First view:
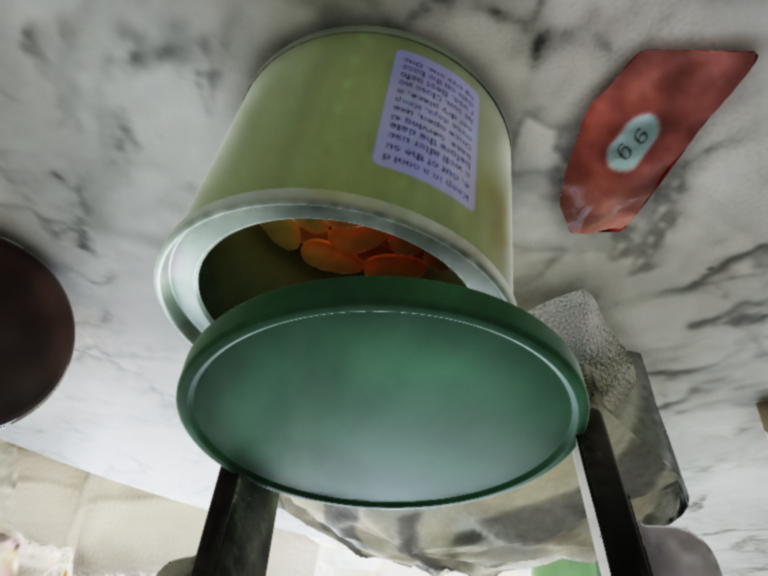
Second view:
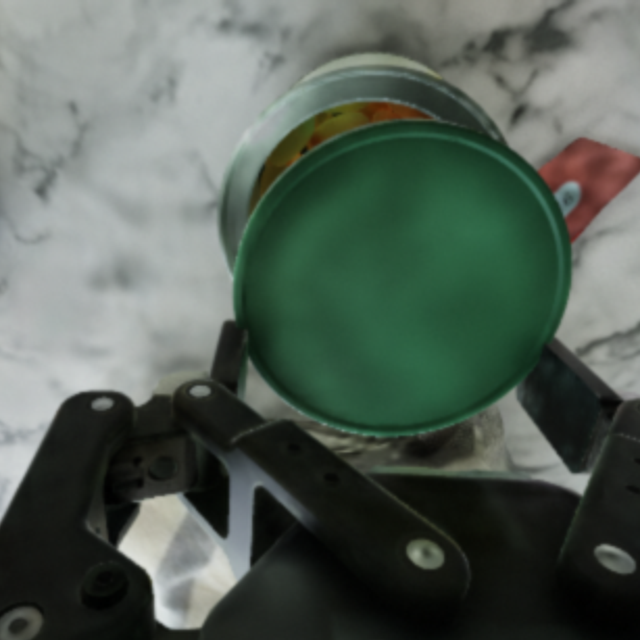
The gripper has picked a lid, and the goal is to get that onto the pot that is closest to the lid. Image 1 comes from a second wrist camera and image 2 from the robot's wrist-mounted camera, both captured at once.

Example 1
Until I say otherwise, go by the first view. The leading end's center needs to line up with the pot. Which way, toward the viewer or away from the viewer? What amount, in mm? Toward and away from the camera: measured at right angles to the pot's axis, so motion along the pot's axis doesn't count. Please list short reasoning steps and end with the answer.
The first view: leading end at [382, 410], pot at [334, 332]
The second view: leading end at [397, 292], pot at [362, 232]
Let g be the gap along the axis, d the offset away from the first view's camera, and s the offset to the right in the first view
s ≈ 14.4 mm
In the first view it looks 15.1 mm out along the axis: 0.86 g + 0.52 d - 0.03 s = 15.1
In the second view it looks 16.4 mm out along the axis: 0.35 g + 0.81 d + 0.48 s = 16.4
Solving: g = 14.9 mm, d = 5.3 mm
So: Toward, 5.3 mm

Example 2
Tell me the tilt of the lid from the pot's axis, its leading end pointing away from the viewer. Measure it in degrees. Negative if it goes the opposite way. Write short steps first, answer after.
If it were straight, the lid would be seen about 66° from end-on
It's seen about 59° from end-on
Its rear end leans 66 - 59 = 7° toward the viewer, so its leading end points away from the viewer
So: +7

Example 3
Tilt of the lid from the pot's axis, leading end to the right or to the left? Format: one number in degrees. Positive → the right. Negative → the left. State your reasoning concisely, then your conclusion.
Leading end at [382, 410]
10 mm back along its center line: [381, 450]
If it were straight, that would be at [377, 452]
The difference has a component of 4.1 px to the right
At about 4.57 px/mm, that's 4.1 / 4.57 = 0.9 mm
Its rear end leans asin(0.9 / 10) = 5° that way, so its leading end points to the left
So: -5

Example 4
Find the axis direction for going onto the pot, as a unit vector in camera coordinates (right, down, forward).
[0.12, -0.79, 0.60]

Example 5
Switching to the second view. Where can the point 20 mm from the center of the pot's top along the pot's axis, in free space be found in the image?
[361, 259]

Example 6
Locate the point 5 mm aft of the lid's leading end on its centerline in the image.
[401, 300]

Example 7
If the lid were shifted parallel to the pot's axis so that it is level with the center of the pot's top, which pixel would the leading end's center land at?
[394, 269]

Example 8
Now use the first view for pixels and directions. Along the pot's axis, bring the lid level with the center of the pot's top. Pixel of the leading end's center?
[390, 353]
